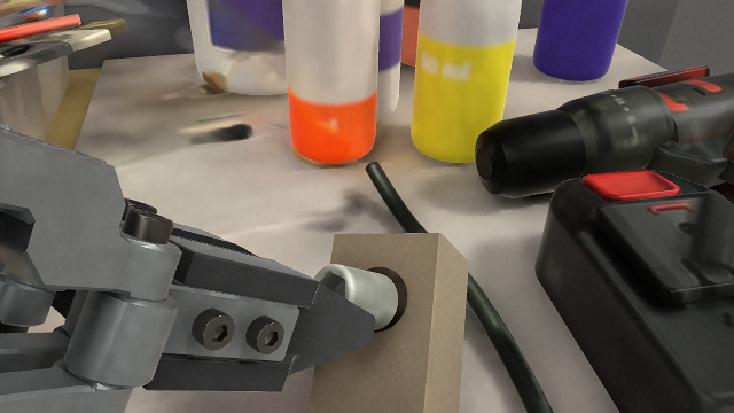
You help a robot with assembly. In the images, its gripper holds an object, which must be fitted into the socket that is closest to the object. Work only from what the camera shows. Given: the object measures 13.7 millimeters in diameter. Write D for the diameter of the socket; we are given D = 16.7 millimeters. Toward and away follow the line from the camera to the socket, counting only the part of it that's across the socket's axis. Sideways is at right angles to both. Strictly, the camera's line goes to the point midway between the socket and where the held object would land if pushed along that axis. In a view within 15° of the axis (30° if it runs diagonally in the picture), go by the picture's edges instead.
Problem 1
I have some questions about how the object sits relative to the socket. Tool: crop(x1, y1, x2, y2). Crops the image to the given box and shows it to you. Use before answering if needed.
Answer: crop(300, 230, 460, 390)
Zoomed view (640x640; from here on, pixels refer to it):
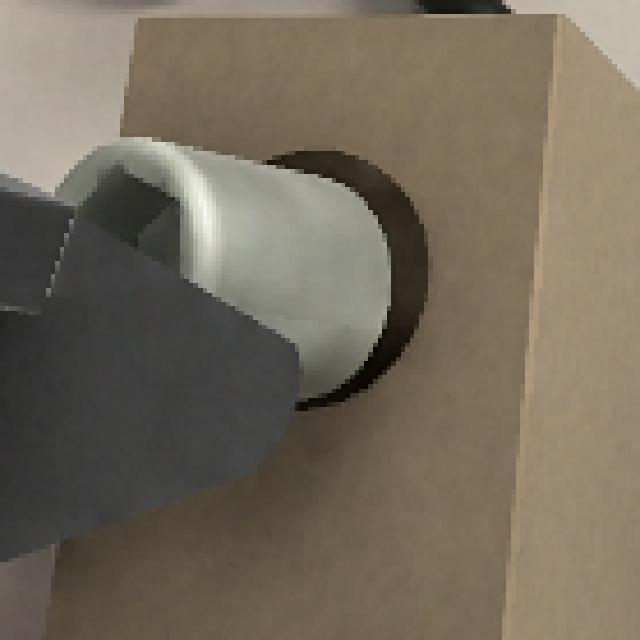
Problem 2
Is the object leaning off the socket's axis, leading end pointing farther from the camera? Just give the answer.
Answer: No
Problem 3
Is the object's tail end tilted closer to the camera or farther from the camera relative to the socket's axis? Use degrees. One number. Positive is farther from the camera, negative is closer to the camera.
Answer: 11
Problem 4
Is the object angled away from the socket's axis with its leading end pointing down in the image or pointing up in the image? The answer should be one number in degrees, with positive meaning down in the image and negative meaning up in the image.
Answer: -11
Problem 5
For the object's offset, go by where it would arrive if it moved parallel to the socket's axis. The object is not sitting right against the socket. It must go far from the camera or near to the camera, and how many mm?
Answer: Far from the camera, by 1.7 mm.
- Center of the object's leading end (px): (308, 287)
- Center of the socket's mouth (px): (304, 277)
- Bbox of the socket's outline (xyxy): [184, 149, 430, 411]
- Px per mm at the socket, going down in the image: 15.9
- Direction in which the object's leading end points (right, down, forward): [0.63, 0.23, 0.74]
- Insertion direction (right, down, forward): [0.40, 0.34, 0.85]
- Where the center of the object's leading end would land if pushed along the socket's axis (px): (322, 295)
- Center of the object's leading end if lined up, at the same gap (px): (290, 269)
